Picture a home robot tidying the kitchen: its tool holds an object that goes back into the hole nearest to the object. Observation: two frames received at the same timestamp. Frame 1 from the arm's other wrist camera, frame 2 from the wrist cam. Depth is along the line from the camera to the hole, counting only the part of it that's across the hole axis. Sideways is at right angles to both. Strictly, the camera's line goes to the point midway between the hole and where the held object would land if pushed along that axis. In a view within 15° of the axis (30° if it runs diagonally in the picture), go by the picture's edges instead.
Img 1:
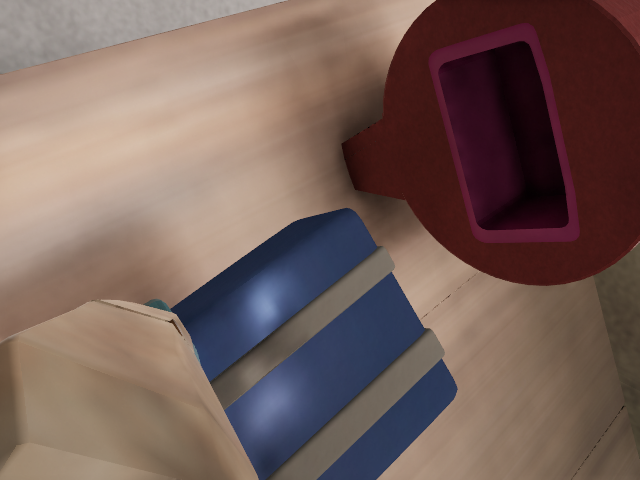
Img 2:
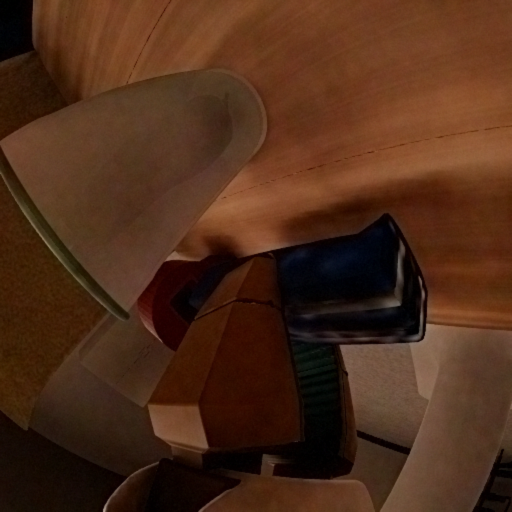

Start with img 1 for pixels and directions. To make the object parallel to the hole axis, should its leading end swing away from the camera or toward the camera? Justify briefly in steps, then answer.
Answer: If it were straight, the object would be seen about 51° from end-on
It's seen about 63° from end-on
Its tail end leans 63 - 51 = 12° away from the camera, so its leading end points toward the camera
So: away

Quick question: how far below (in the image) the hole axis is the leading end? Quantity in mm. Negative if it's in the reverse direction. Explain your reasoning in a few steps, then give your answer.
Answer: Leading end at [379, 300], hole at [502, 143]
Gap along the axis ≈ 68.4 mm
Pushed straight in, it lands at [513, 210]
Its miss has a component of 62.7 px down in the image
Scale that way ≈ 3.11 px/mm
Offset = 62.7 / 3.11 = 20.2 mm
So: 20.2

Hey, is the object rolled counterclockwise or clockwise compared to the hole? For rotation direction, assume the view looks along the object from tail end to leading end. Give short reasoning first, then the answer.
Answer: Across its leading end, its midline runs from [326, 210] to [428, 383]
Matched to the hole, that would run from [335, 209] to [418, 381]
So it's rolled about 9° counterclockwise
So: counterclockwise

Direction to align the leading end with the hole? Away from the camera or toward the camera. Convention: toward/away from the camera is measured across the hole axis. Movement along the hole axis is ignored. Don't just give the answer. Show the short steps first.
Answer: Img 1: leading end at [379, 300], hole at [502, 143]
Img 2: leading end at [223, 306], hole at [197, 309]
Let g be the gap along the axis, d the offset away from img 1's camera, and s the offset downward in img 1
s ≈ 20.1 mm
In img 1 it looks 45.7 mm out along the axis: 0.57 g + 0.82 d - 0.07 s = 45.7
In img 2 it looks -9.9 mm across the axis (down is positive): -1.0 d = -9.9
Solving: g = 68.4 mm, d = 9.9 mm
So: toward

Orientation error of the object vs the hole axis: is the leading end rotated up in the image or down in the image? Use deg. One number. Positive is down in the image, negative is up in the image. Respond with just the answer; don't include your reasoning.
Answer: -7

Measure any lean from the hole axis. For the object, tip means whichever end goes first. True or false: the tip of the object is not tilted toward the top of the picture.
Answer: False

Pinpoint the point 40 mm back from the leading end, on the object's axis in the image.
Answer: [263, 397]

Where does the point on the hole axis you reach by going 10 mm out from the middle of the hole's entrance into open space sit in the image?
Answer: [485, 152]

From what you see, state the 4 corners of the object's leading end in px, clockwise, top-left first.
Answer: [297, 217], [360, 201], [469, 391], [393, 377]

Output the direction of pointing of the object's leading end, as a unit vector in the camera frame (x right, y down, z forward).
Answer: [0.72, -0.53, 0.45]

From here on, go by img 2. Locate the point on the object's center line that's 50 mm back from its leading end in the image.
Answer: [266, 302]

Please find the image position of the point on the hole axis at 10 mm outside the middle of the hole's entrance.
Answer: [202, 311]

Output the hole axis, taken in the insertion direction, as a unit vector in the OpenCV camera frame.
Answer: [-0.65, -0.02, 0.76]

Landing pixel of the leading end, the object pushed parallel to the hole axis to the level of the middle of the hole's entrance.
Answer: [185, 293]

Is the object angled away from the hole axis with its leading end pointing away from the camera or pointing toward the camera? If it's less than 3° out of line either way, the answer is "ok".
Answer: away

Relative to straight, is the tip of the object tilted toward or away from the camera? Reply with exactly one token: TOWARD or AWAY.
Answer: AWAY
